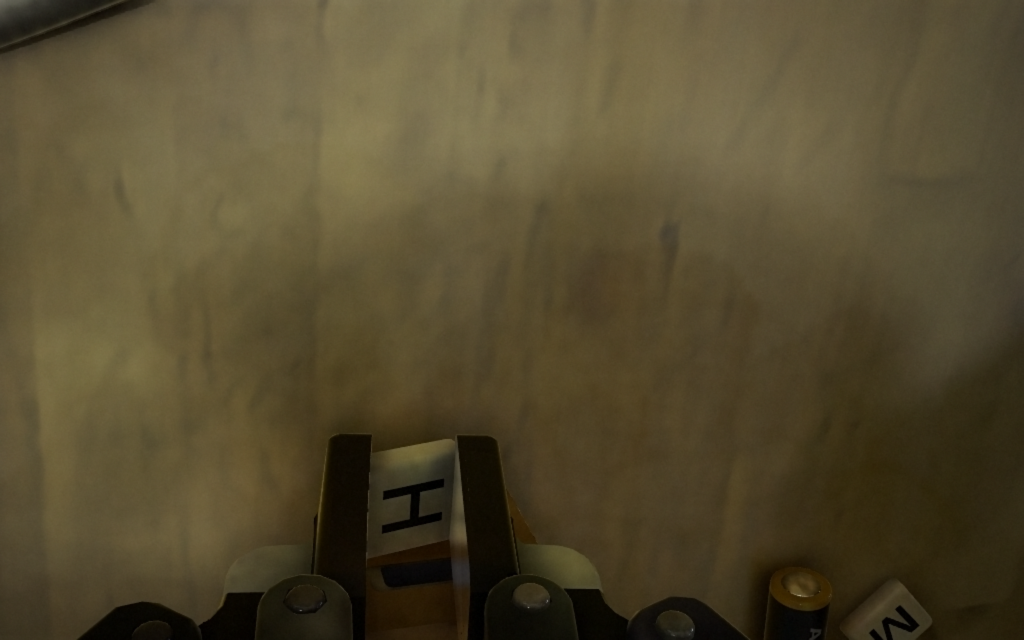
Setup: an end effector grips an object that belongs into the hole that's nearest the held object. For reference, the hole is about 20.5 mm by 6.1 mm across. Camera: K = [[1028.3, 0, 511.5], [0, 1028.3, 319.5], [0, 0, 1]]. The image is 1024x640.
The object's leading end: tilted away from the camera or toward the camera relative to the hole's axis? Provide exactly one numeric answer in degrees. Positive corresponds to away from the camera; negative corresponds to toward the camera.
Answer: 3.6
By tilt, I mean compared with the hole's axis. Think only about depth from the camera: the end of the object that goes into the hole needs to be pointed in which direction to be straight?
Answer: Toward the camera
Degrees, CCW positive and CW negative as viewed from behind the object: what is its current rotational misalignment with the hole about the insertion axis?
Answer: 9.6°
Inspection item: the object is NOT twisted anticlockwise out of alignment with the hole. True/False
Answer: False
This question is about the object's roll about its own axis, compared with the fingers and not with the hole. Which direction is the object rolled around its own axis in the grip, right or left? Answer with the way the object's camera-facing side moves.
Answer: Right
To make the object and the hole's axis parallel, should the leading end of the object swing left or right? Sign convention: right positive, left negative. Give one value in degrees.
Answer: 0.4
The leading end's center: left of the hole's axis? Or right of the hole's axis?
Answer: Left
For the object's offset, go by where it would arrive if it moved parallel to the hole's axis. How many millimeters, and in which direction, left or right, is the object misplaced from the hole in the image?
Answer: 6 mm, left
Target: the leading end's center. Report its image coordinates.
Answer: (404, 543)
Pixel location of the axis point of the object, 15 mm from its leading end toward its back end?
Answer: (408, 473)
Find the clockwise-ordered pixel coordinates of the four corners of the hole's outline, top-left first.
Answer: (379, 567), (489, 555), (498, 574), (386, 588)
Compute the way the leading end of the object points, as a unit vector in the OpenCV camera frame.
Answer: [-0.09, 0.90, 0.43]
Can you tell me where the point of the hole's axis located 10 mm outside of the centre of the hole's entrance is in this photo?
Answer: (442, 524)
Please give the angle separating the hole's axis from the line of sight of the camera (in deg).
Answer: 54.2°
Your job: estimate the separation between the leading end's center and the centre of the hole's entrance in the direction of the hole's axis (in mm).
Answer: 6 mm
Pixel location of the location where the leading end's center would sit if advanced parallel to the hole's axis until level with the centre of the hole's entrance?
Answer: (403, 569)
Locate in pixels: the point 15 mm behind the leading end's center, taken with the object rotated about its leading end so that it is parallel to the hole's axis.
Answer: (408, 470)
